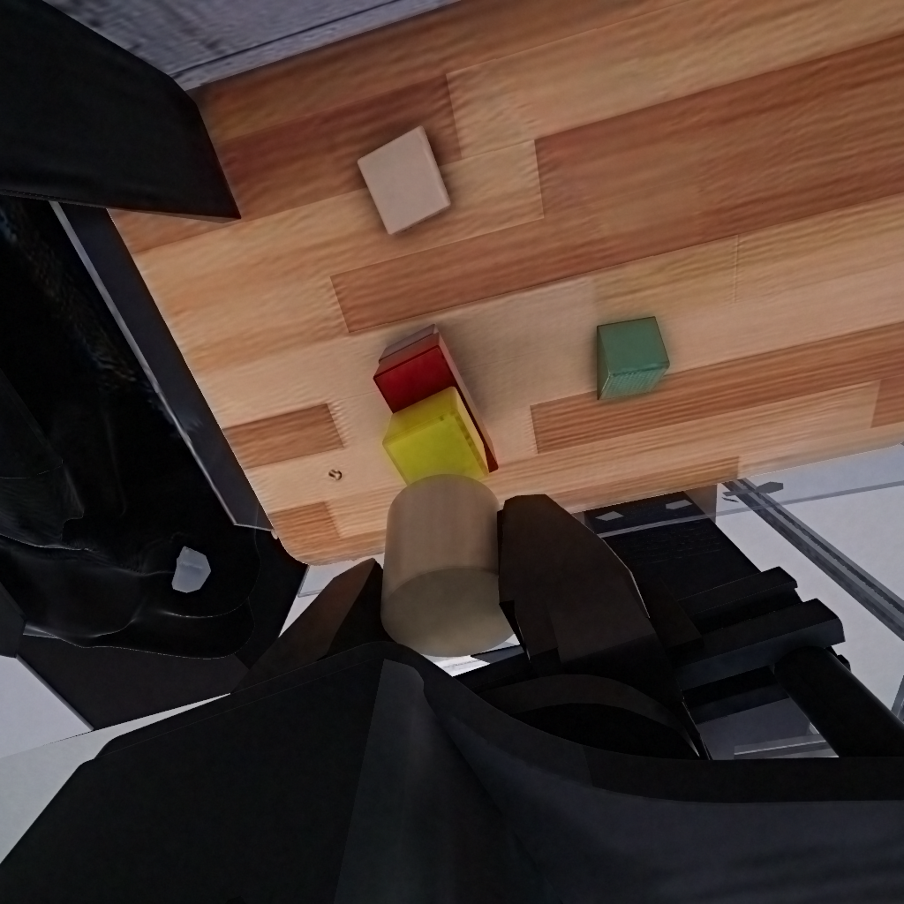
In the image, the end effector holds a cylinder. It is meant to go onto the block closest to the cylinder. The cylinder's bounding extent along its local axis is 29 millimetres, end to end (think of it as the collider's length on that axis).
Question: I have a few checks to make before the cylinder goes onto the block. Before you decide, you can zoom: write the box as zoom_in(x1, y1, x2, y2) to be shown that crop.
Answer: zoom_in(230, 280, 610, 660)
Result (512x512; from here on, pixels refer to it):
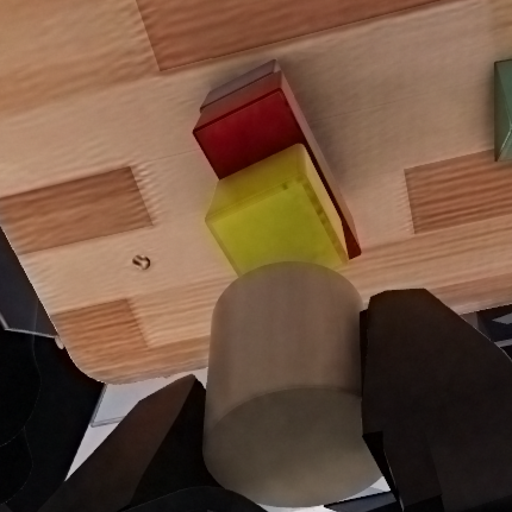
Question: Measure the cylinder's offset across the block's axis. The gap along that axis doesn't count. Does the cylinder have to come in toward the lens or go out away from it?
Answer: out
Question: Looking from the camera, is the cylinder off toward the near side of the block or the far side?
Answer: Near side
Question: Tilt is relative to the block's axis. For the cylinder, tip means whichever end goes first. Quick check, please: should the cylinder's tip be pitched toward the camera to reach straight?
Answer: No
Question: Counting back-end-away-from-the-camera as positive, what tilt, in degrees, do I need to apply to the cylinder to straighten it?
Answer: -6 degrees
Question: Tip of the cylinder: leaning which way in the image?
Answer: Left
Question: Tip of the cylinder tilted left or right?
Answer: Left
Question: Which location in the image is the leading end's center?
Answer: (288, 321)
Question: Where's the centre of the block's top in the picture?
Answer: (277, 244)
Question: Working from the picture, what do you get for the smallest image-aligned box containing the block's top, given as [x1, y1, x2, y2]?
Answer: [201, 174, 350, 306]
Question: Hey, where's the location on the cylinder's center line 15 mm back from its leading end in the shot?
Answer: (295, 381)
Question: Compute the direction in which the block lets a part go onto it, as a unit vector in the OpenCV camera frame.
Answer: [-0.01, -0.44, 0.90]
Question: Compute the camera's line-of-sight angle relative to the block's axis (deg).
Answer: 28
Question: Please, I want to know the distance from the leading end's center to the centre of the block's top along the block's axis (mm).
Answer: 42.1
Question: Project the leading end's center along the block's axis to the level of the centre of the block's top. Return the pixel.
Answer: (289, 225)
